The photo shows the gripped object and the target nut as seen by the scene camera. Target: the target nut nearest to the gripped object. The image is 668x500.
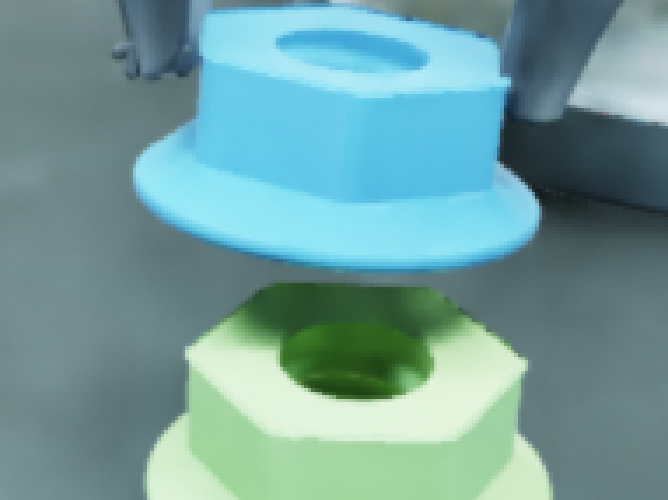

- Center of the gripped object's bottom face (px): [336, 202]
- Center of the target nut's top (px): [356, 356]
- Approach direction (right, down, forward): [-0.05, 0.83, 0.56]
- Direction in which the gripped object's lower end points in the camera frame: [-0.10, 0.88, 0.45]
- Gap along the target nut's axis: 7.5 mm
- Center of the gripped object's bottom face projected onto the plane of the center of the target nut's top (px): [331, 281]
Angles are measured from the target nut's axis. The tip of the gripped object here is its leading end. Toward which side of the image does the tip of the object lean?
Left
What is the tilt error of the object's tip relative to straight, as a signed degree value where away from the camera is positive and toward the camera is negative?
-7°
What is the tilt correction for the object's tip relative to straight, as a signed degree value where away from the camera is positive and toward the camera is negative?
+7°
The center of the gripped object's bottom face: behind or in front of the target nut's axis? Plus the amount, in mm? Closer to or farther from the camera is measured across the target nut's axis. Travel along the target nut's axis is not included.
12.8 mm behind
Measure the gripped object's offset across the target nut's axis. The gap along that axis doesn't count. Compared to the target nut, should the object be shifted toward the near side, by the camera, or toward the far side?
Toward the near side, 12.8 mm.
